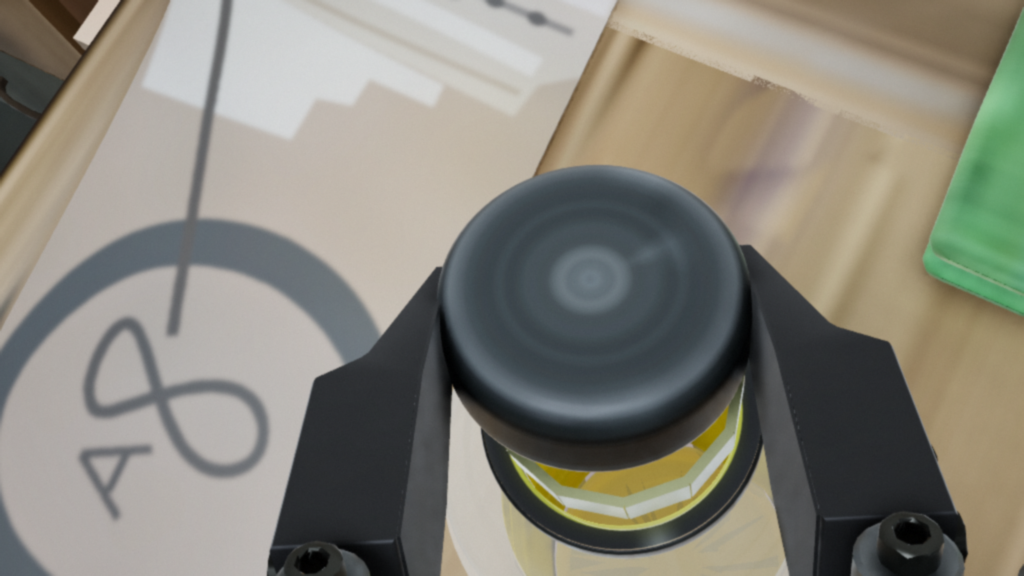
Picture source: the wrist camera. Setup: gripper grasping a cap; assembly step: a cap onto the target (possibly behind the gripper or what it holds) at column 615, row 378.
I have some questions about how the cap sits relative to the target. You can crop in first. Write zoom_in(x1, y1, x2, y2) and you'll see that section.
zoom_in(360, 80, 850, 570)
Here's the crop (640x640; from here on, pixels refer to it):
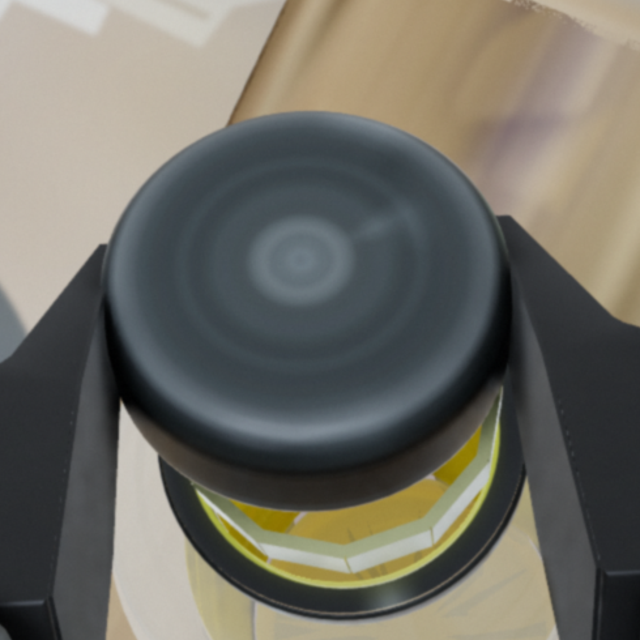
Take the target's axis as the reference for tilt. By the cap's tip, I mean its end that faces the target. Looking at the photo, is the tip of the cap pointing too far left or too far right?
It's pointing too far left.
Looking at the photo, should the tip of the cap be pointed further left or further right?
It should be pointed further right.
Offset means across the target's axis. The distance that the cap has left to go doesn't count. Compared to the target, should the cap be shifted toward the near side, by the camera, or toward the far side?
Toward the near side, 5 mm.
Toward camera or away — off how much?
5 mm away from the camera.
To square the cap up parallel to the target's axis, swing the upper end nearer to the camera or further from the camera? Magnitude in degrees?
nearer, 11°
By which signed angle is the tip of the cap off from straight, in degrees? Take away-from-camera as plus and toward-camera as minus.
-11°
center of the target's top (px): [333, 389]
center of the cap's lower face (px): [307, 328]
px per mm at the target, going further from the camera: 9.2
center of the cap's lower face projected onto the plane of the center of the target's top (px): [312, 343]
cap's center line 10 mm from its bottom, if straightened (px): [297, 297]
